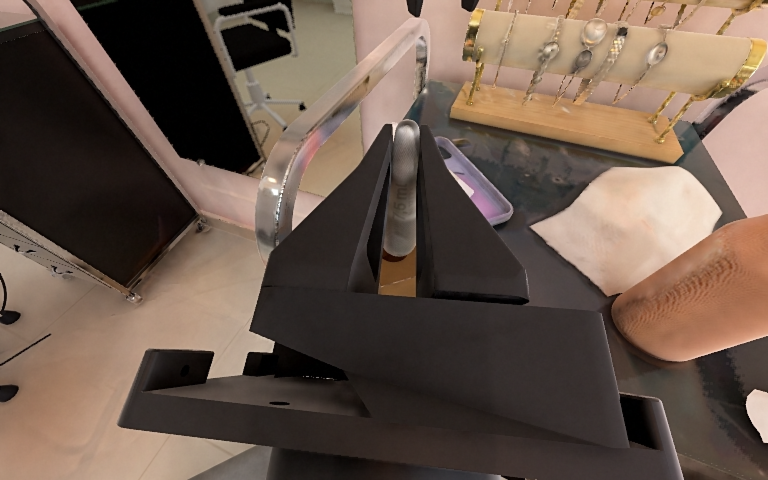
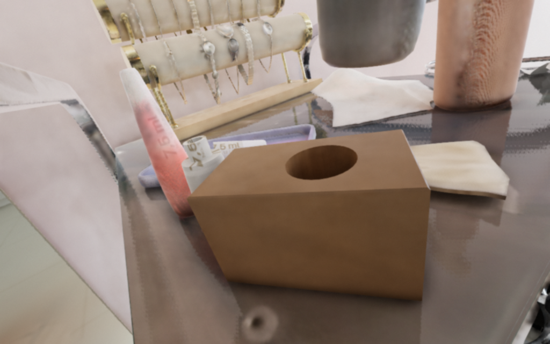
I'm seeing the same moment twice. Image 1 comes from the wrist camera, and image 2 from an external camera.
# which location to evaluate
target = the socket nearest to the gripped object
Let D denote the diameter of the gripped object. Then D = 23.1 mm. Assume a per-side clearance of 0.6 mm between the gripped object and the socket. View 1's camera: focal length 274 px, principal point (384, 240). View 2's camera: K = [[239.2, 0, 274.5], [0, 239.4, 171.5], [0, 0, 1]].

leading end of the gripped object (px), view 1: (398, 243)
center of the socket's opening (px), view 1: (393, 248)
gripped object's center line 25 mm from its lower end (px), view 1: (400, 221)
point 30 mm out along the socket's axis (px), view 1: (394, 222)
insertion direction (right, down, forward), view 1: [0.01, 0.61, 0.79]
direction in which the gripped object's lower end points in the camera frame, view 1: [0.01, 0.50, 0.86]
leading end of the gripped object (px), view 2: (364, 60)
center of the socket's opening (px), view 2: (319, 160)
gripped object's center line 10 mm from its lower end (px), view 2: (367, 13)
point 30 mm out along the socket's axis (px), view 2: (304, 66)
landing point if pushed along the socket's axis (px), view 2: (370, 160)
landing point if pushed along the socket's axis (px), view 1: (397, 266)
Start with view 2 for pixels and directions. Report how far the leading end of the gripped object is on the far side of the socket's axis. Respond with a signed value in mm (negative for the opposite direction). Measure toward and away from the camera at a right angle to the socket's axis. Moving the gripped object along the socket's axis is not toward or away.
-3.8
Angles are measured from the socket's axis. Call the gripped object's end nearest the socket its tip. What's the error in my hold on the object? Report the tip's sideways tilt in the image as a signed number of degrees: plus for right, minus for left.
-7°
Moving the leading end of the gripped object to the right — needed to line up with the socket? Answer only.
no
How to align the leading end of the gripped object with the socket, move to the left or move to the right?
left
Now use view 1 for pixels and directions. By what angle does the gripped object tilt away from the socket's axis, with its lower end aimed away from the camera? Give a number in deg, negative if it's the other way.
7
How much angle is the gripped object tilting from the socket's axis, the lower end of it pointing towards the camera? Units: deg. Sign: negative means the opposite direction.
-7
